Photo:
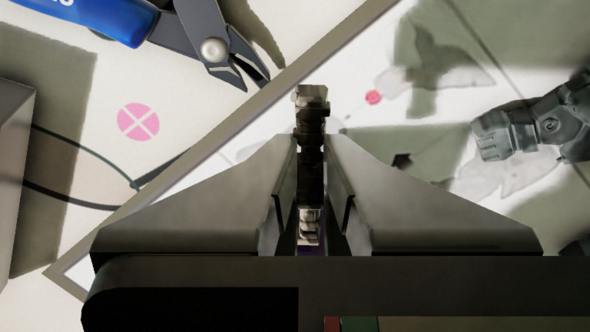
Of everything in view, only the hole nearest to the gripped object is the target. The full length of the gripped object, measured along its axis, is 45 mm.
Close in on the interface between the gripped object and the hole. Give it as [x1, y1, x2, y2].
[250, 150, 400, 300]
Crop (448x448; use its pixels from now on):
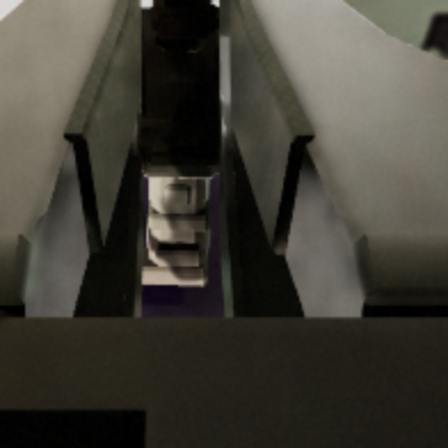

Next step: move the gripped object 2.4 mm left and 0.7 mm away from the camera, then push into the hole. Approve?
Not yet. Swing the gripped object's back end 5° left and 13° toward the camera, pivoting on its leading end. Then make that move, and push it straight in.
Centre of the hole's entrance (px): [147, 272]
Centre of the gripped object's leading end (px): [173, 262]
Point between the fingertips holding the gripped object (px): [179, 21]
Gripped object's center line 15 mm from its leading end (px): [174, 132]
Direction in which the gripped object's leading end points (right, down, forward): [0.01, 0.81, 0.59]
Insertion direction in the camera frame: [0.07, 0.65, 0.76]
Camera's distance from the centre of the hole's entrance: 16.4 cm
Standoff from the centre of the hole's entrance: 2.1 mm
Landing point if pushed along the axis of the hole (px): [174, 275]
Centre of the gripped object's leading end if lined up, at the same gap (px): [146, 259]
